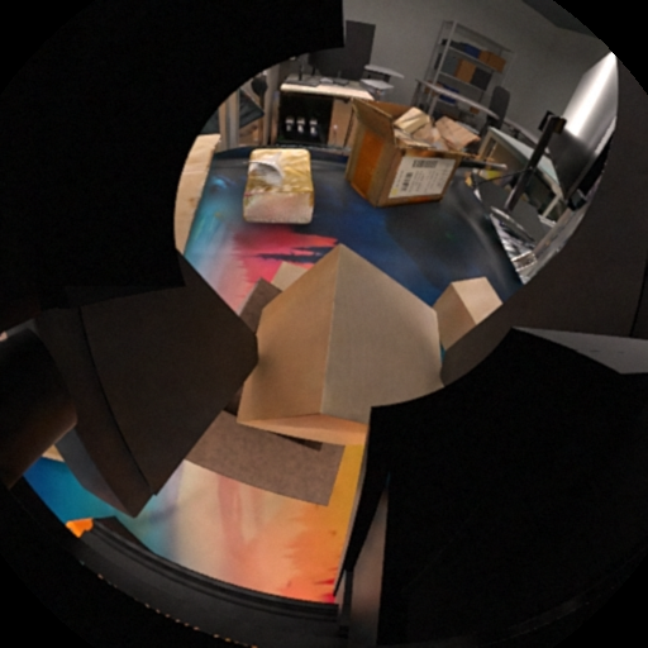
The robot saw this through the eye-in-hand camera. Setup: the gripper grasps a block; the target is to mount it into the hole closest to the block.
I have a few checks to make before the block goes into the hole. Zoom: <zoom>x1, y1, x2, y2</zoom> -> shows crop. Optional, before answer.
<zoom>110, 270, 430, 590</zoom>
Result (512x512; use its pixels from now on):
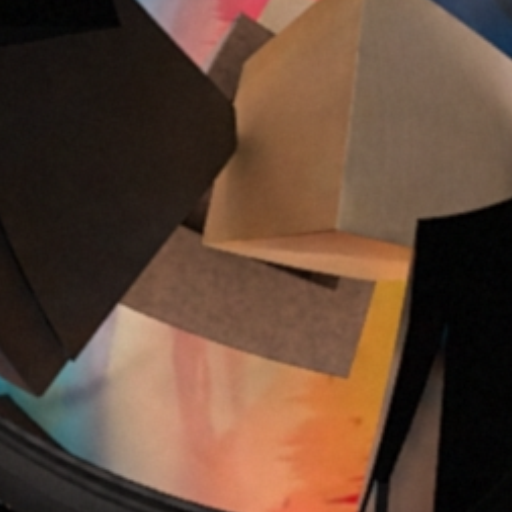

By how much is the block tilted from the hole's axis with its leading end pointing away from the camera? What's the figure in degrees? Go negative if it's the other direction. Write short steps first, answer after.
Leading end at (307, 176)
50 mm back along its center line: (429, 135)
If it were straight, that would be at (418, 139)
The difference has a component of 11.3 px away from the camera
At about 3.08 px/mm, that's 11.3 / 3.08 = 3.7 mm
Its back end leans asin(3.7 / 50) = 4° that way, so its leading end points towards the camera
=> -4

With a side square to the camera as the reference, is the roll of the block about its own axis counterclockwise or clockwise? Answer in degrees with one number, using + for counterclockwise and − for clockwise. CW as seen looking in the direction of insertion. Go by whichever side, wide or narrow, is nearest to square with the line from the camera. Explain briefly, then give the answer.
Across its leading end, its midline runs from (294, 266) to (320, 97)
Square to the camera, that would run from (336, 261) to (280, 91)
So it's rolled about 32° clockwise
=> -32

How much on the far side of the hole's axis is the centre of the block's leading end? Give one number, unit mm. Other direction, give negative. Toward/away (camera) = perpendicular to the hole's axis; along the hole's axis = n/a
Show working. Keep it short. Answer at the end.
Leading end at (307, 176), hole at (289, 181)
Gap along the axis ≈ 12.4 mm
Pushed straight in, it lands at (290, 182)
Its miss has a component of 0.3 px away from the camera
Scale that way ≈ 2.63 px/mm
Offset = 0.3 / 2.63 = 0.1 mm
=> 0.1

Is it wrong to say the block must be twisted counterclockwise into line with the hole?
Yes

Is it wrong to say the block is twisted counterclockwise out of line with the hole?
No

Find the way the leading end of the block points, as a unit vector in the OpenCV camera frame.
[-0.60, 0.34, 0.72]

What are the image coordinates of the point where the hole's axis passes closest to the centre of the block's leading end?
(307, 176)

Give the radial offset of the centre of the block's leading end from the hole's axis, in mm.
0.2
